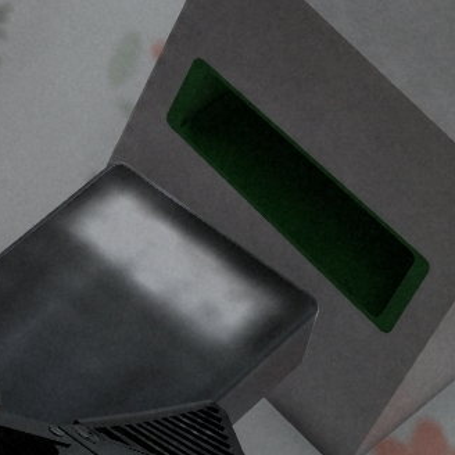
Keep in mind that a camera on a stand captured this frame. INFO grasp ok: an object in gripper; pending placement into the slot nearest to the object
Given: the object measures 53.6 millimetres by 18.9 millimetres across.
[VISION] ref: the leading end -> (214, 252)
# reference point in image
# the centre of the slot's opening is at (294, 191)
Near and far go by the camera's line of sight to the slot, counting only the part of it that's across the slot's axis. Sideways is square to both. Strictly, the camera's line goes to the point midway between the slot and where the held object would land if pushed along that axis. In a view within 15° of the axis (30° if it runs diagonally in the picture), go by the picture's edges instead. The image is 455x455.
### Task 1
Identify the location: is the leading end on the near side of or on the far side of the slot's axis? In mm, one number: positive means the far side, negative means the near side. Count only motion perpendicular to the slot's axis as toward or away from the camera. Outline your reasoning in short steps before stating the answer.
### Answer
Leading end at (214, 252), slot at (294, 191)
Gap along the axis ≈ 25.3 mm
Pushed straight in, it lands at (294, 193)
Its miss has a component of 1.1 px to the far side
Scale that way ≈ 3.01 px/mm
Offset = 1.1 / 3.01 = 0.4 mm
So: 0.4

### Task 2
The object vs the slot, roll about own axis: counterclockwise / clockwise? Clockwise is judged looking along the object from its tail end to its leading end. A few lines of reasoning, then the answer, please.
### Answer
Across its leading end, its midline runs from (115, 177) to (315, 329)
Matched to the slot, that would run from (118, 166) to (311, 340)
So it's rolled about 8° counterclockwise
So: counterclockwise

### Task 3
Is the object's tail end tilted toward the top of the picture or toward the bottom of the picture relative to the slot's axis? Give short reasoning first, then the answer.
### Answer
Leading end at (214, 252)
50 mm back along its center line: (49, 394)
If it were straight, that would be at (43, 378)
The difference has a component of 15.9 px toward the bottom of the picture
At about 5.25 px/mm, that's 15.9 / 5.25 = 3.0 mm
Its tail end leans asin(3.0 / 50) = 3° that way, so its leading end points toward the top of the picture
So: down

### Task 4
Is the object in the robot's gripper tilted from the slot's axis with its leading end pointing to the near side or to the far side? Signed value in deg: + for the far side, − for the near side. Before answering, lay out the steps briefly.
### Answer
If it were straight, the object would be seen about 54° from end-on
It's seen about 56° from end-on
Its tail end leans 56 - 54 = 2° to the far side, so its leading end points to the near side
So: -2

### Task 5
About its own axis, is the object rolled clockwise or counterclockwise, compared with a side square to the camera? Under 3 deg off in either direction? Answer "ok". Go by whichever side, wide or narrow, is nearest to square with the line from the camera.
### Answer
counterclockwise

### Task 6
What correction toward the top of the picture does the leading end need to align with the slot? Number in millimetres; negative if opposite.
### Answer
0.3

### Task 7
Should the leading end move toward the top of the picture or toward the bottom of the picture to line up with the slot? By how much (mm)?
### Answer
0.3 mm up

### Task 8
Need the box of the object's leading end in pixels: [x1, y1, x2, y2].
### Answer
[110, 162, 321, 349]

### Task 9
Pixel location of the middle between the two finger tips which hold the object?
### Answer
(70, 378)

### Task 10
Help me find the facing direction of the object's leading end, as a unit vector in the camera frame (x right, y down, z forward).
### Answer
[0.62, -0.52, 0.58]

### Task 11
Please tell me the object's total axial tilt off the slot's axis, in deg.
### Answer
4
